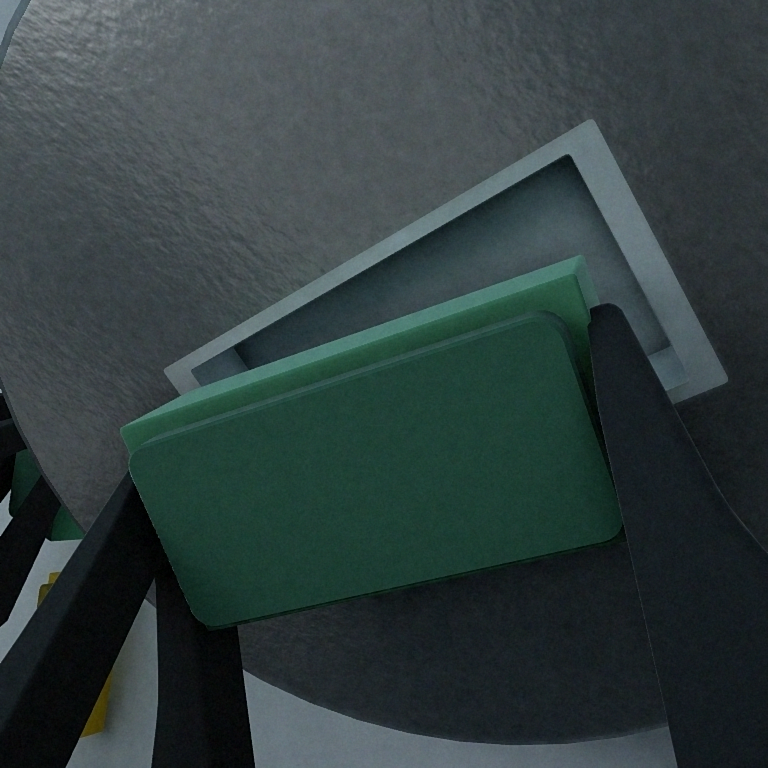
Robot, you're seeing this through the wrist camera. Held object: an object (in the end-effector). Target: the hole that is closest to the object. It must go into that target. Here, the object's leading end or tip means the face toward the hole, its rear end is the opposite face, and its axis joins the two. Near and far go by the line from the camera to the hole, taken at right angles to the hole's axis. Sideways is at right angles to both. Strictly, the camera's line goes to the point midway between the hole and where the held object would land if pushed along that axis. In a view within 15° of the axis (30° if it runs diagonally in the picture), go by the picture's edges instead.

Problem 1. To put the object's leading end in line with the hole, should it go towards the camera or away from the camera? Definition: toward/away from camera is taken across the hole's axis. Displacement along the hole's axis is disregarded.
Towards
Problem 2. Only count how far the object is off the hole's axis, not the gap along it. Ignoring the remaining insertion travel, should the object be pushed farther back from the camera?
No.
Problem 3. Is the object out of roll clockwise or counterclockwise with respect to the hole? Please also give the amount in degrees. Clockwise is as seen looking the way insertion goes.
Clockwise, 9 degrees
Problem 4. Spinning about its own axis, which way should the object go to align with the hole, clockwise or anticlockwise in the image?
It should go anticlockwise.
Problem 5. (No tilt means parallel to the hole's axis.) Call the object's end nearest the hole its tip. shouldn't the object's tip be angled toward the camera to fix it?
yes
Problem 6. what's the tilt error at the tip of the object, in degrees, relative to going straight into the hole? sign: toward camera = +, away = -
-8°
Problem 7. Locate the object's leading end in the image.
(405, 429)
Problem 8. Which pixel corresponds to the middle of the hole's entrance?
(420, 375)
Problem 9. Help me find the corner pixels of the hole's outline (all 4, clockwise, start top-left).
(189, 370), (569, 152), (691, 380), (310, 538)
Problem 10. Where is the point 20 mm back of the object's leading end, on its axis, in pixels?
(364, 479)
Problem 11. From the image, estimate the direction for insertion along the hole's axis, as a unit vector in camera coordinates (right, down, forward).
[0.24, -0.42, 0.87]
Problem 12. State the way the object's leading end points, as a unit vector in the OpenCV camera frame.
[0.28, -0.26, 0.92]
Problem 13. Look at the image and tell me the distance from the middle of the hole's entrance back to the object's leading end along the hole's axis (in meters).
0.0063 m
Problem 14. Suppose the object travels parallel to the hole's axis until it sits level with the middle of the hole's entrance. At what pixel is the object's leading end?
(414, 410)
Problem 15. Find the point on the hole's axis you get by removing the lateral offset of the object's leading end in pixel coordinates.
(411, 393)
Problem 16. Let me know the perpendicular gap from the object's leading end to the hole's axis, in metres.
0.0061 m
